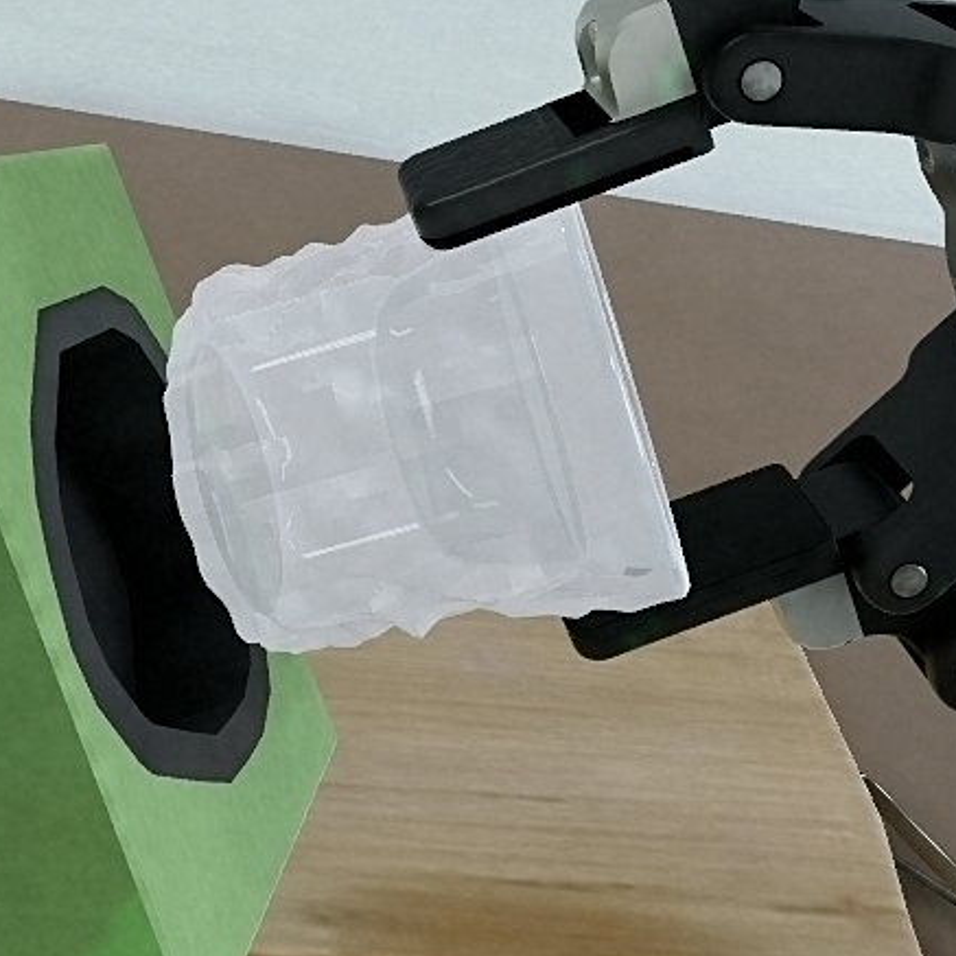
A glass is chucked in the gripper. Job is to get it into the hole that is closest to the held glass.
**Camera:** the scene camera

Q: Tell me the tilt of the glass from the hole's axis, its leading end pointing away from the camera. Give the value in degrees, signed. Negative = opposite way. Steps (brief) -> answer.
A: If it were straight, the glass would be seen about 73° from end-on
It's seen about 75° from end-on
Its tail end leans 75 - 73 = 2° farther from the camera, so its leading end points closer to the camera
Answer: -2
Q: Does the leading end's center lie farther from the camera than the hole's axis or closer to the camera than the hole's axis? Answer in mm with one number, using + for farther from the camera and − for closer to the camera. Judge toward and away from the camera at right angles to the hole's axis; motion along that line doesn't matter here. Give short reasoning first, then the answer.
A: Leading end at (225, 467), hole at (154, 529)
Gap along the axis ≈ 9.6 mm
Pushed straight in, it lands at (162, 490)
Its miss has a component of 19.7 px farther from the camera
Scale that way ≈ 2.52 px/mm
Offset = 19.7 / 2.52 = 7.8 mm
Answer: 7.8
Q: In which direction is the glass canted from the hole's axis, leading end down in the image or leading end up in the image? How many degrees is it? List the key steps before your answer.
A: Leading end at (225, 467)
50 mm back along its center line: (578, 371)
If it were straight, that would be at (567, 342)
The difference has a component of 30.5 px down in the image
At about 7.68 px/mm, that's 30.5 / 7.68 = 4.0 mm
Its tail end leans asin(4.0 / 50) = 5° that way, so its leading end points up in the image
Answer: 5° up
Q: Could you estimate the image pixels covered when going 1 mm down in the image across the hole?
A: 7.6
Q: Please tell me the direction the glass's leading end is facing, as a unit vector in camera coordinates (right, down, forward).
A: [-0.95, 0.29, 0.16]
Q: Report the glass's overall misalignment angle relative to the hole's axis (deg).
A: 5
